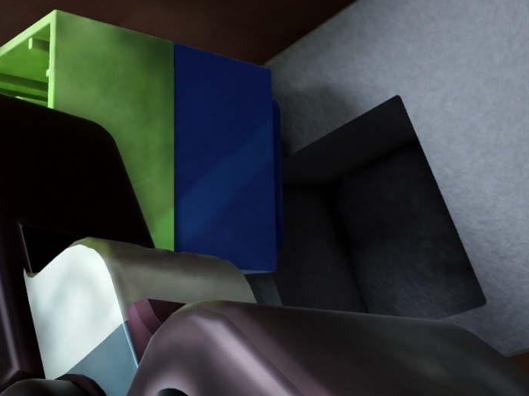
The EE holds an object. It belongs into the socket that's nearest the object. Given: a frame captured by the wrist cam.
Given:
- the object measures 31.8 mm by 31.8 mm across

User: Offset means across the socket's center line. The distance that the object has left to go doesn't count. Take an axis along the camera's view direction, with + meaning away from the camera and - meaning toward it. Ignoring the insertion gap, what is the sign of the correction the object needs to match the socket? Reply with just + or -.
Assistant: -

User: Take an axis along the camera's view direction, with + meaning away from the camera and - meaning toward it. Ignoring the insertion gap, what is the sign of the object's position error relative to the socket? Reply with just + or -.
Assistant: +

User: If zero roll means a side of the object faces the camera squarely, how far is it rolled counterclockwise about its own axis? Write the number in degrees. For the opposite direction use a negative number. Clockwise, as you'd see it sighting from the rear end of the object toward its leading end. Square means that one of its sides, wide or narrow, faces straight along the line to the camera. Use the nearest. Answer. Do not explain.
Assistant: 14

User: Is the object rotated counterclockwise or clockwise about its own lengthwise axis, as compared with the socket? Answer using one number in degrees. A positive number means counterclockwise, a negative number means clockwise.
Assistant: -16

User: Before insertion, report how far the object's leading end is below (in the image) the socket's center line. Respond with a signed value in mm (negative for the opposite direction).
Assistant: -7.9

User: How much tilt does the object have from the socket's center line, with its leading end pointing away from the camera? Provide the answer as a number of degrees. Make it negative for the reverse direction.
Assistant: -8

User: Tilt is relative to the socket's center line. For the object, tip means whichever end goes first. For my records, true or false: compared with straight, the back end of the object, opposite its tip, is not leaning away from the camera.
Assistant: False
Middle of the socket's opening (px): (348, 235)
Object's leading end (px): (227, 185)
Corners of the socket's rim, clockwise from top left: (241, 182), (399, 93), (487, 304), (301, 364)
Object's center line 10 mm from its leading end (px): (182, 179)
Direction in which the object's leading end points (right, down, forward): [0.82, 0.12, 0.56]
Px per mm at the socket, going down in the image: 6.3
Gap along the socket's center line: 5.7 mm
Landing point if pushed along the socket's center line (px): (248, 186)
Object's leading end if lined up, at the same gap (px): (328, 235)
